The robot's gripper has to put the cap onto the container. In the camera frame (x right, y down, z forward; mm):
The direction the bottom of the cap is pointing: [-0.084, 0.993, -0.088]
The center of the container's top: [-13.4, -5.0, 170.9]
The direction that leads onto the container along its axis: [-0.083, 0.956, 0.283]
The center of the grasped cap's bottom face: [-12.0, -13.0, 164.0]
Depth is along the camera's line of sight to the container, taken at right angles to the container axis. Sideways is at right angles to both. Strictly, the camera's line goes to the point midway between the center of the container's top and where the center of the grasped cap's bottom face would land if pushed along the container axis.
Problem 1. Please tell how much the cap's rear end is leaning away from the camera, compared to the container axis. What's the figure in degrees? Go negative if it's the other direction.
+21
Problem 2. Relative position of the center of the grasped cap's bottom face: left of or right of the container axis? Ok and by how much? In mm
right, 0.3 mm
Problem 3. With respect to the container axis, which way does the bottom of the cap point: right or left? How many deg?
left, 2°
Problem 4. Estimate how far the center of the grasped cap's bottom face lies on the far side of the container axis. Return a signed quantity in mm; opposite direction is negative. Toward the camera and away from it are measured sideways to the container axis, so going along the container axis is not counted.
-4.4
